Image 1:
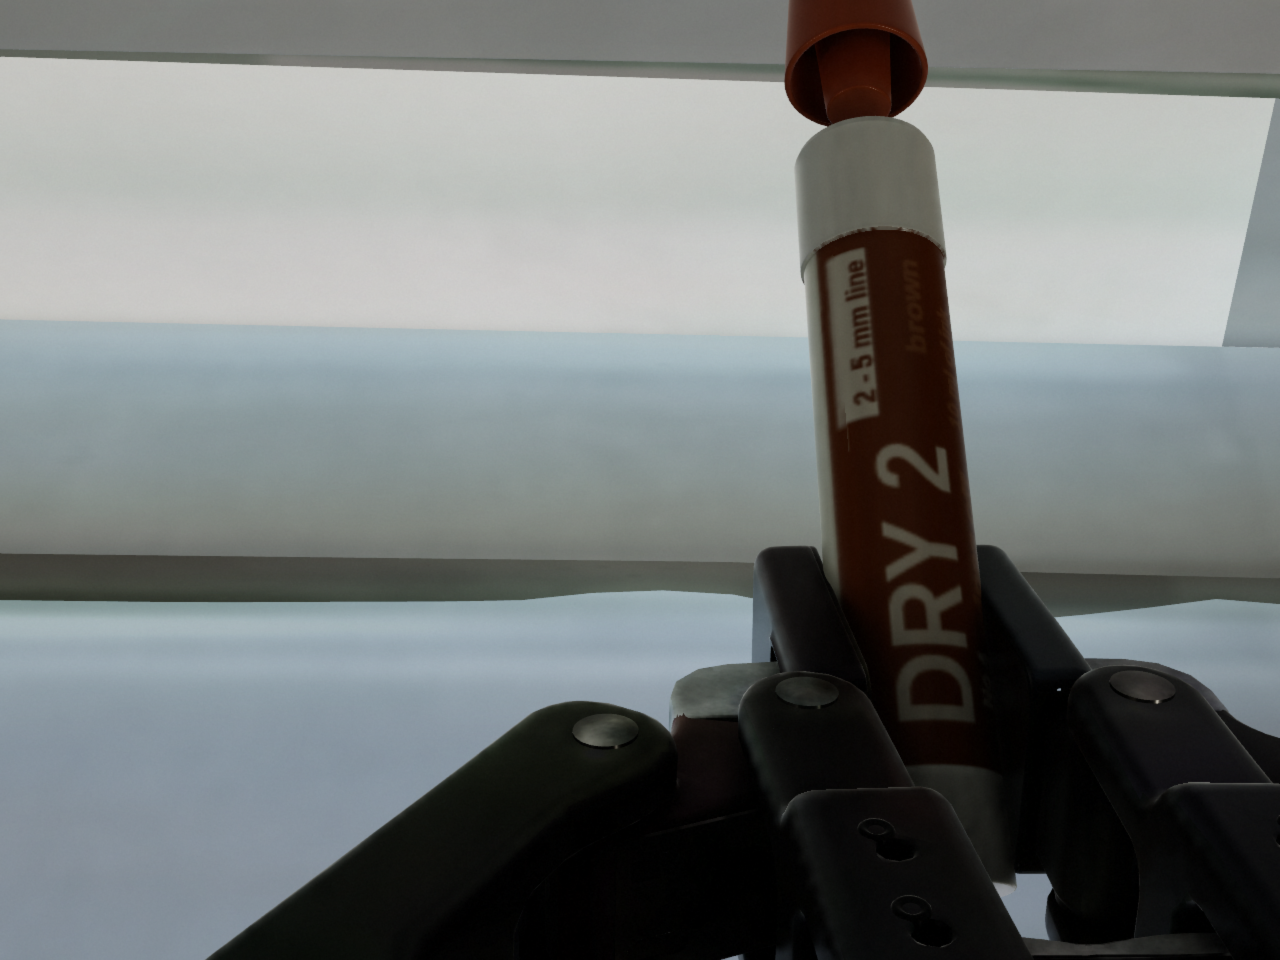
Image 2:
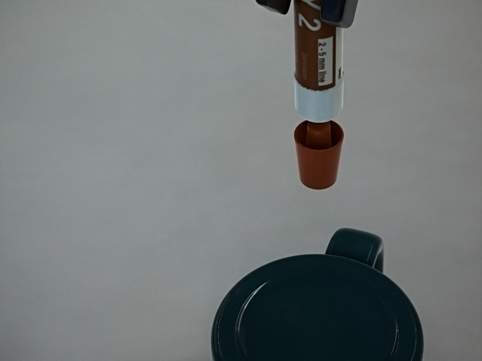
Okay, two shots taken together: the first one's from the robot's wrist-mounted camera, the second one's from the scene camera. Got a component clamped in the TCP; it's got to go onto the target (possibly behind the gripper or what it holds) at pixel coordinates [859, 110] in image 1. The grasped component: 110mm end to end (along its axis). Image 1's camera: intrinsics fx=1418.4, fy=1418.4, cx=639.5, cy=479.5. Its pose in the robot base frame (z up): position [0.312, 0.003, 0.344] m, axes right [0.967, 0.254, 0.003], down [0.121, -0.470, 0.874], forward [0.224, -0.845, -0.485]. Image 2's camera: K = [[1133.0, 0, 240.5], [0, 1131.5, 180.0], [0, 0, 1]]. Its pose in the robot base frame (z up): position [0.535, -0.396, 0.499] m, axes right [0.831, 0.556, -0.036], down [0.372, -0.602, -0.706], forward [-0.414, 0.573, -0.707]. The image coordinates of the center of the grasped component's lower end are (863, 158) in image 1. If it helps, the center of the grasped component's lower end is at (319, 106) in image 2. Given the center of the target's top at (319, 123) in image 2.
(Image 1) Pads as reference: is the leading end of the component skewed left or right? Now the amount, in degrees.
Right, 1 degree
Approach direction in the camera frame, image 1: [0.00, -0.87, 0.49]
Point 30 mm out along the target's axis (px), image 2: (320, 60)
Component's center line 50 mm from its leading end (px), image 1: (898, 518)
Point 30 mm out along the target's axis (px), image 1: (878, 297)
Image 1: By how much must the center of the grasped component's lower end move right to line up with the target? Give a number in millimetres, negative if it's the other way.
0
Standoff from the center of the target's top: 8 mm
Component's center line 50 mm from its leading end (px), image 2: (319, 2)
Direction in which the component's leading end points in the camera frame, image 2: [0.05, 0.66, 0.75]
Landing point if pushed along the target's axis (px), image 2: (318, 123)
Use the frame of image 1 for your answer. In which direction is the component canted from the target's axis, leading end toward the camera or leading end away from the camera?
Toward
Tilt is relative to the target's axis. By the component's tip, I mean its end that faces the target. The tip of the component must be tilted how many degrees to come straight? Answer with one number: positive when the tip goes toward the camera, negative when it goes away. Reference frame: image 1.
-4°
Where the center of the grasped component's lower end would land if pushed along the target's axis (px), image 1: (858, 110)
